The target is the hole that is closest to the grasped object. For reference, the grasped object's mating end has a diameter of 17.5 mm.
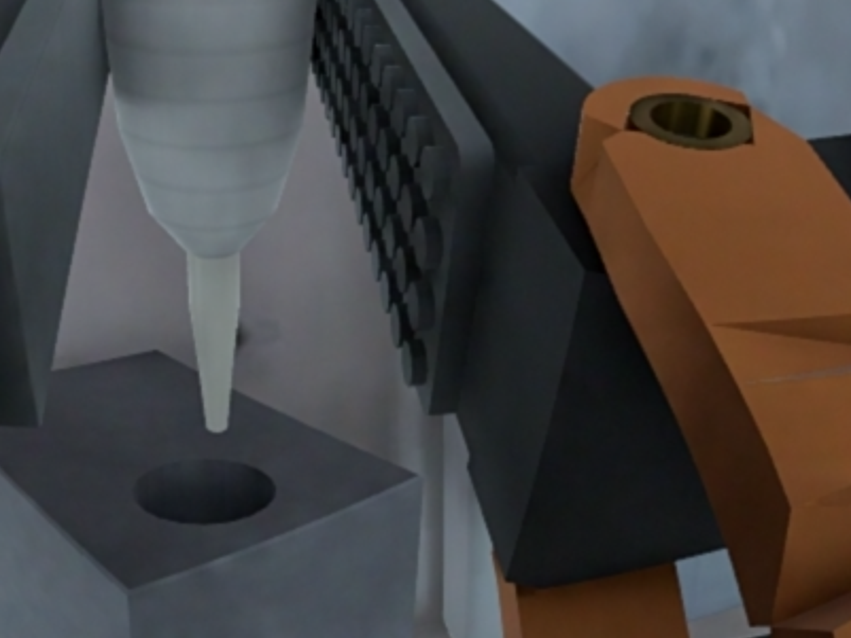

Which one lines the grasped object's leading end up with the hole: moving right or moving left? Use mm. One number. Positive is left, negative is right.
+1.9

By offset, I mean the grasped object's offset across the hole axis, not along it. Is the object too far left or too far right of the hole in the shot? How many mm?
Right, 1.9 mm

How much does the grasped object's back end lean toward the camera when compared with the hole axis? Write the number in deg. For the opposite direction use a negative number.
+12

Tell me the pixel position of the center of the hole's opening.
(204, 489)

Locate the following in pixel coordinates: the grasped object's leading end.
(216, 426)

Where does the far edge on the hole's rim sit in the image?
(204, 458)

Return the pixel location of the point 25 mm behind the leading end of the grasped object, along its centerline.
(213, 268)

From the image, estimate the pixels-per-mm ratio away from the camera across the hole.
3.3

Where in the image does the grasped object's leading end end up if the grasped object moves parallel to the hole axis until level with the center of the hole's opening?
(218, 489)

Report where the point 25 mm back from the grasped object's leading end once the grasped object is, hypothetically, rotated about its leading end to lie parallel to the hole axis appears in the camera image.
(214, 253)
